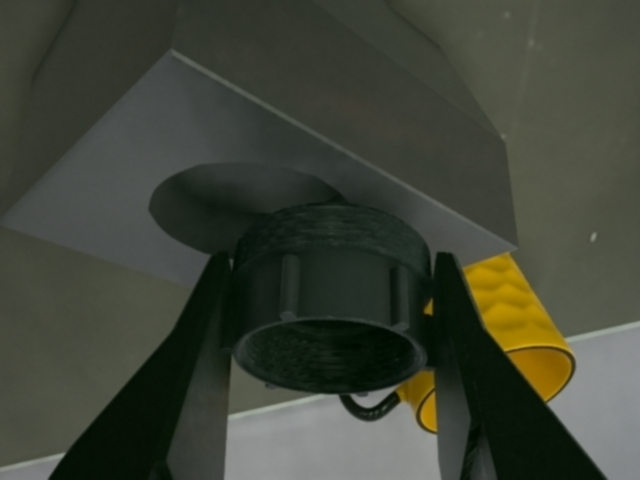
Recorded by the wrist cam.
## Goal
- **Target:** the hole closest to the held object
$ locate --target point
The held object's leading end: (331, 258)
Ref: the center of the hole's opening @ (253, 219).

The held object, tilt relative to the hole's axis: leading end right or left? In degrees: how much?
1° right
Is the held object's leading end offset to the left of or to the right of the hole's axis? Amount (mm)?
23.8 mm right
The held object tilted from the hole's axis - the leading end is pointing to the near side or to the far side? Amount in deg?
7° to the far side
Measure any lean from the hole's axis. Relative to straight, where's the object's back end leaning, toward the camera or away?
It's leaning toward the camera.
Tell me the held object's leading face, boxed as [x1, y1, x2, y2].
[235, 200, 428, 303]
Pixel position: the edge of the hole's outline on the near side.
(249, 161)
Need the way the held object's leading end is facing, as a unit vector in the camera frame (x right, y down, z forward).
[0.03, -0.83, 0.56]
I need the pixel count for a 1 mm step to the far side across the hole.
1.6
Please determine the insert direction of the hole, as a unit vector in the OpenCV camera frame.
[0.03, -0.89, 0.45]
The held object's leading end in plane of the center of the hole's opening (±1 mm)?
no
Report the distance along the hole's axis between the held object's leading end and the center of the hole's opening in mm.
12.3 mm
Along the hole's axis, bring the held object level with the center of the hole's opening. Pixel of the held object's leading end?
(332, 221)
